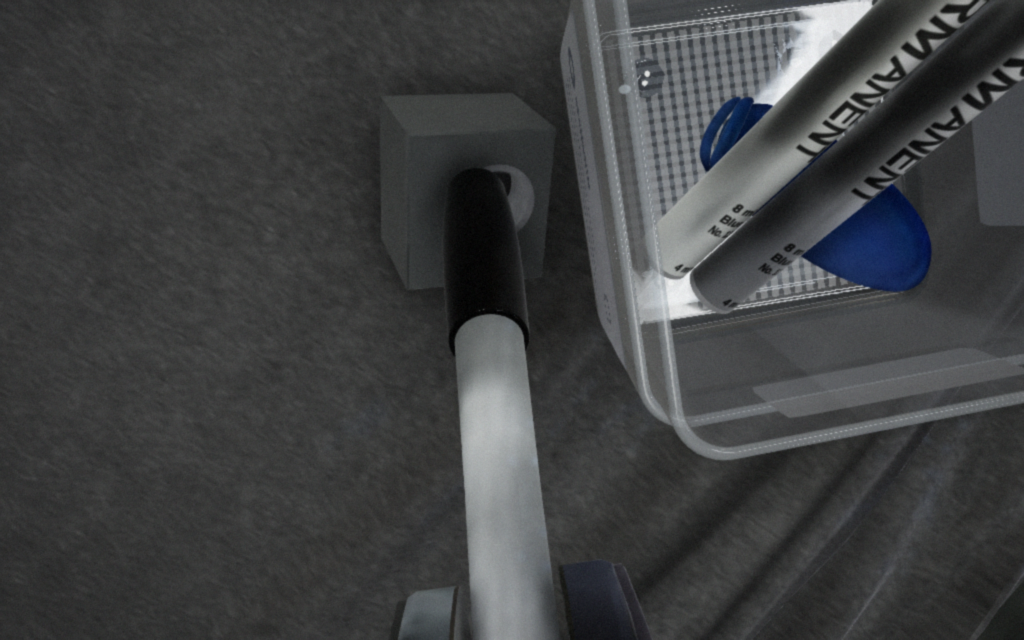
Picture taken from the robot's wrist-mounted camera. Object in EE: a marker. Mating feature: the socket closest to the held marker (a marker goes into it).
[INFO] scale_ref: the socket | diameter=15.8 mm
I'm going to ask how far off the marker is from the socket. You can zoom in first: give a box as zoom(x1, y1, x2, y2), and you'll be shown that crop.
zoom(340, 60, 640, 360)
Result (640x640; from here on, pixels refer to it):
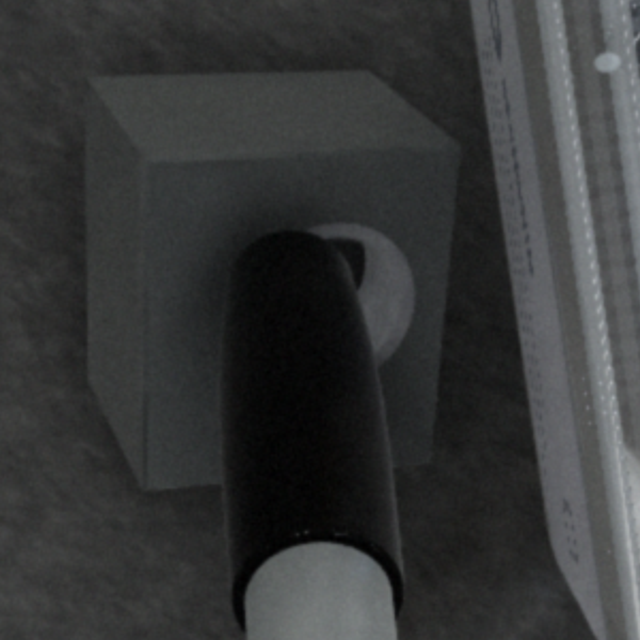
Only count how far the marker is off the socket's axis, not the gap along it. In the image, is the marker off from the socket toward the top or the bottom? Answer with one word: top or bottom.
top
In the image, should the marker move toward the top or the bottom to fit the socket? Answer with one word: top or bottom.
bottom
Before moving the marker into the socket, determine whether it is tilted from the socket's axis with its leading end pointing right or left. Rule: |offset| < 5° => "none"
Right
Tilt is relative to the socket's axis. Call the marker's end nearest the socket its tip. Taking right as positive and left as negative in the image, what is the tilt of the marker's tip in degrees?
14°
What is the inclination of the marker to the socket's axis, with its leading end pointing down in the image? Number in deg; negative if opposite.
-7
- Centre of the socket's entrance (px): (331, 307)
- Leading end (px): (289, 280)
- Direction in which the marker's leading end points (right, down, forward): [-0.08, -0.62, 0.78]
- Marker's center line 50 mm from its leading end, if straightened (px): (469, 504)
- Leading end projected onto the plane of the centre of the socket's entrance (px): (280, 269)
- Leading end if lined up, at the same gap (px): (341, 319)
